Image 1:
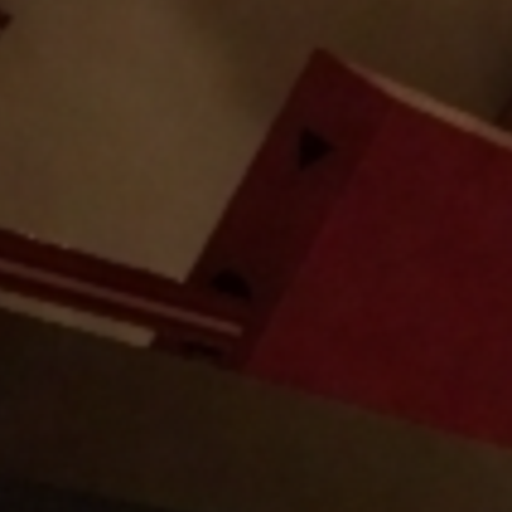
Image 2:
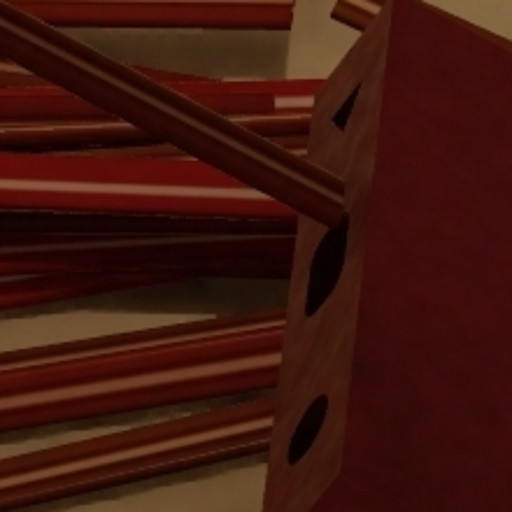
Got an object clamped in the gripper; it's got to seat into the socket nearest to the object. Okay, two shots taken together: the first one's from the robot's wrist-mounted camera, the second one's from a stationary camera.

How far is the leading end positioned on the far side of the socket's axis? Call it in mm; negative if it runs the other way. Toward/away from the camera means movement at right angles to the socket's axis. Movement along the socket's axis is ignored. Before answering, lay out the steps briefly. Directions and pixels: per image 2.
Image 2: leading end at (339, 205), socket at (327, 264)
Image 1: leading end at (239, 325), socket at (217, 316)
Let g be the gap along the axis, d the offset away from image 2's camera, and s the offset downward in image 2
s ≈ -4.9 mm
In image 2 it looks 1.4 mm out along the axis: 0.96 g + 0.27 d = 1.4
In image 1 it looks 0.3 mm across the axis (down is positive): -0.96 d + 0.27 s = 0.3
Solving: g = 1.9 mm, d = -1.7 mm
So: -1.7
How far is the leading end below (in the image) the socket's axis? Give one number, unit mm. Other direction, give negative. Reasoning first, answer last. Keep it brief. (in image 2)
Leading end at (339, 205), socket at (327, 264)
Gap along the axis ≈ 1.9 mm
Pushed straight in, it lands at (358, 215)
Its miss has a component of 58.1 px up in the image
Scale that way ≈ 11.92 px/mm
Offset = 58.1 / 11.92 = 4.9 mm
So: -4.9
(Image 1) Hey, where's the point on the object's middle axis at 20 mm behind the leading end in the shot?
(115, 291)
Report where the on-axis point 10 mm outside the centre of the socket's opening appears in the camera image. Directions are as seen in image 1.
(158, 299)
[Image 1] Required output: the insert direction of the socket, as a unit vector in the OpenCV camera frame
[0.74, 0.31, 0.60]
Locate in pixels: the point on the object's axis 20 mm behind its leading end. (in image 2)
(133, 97)
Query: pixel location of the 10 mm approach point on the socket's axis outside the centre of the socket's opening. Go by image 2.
(225, 211)
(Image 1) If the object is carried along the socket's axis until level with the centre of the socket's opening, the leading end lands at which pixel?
(250, 328)
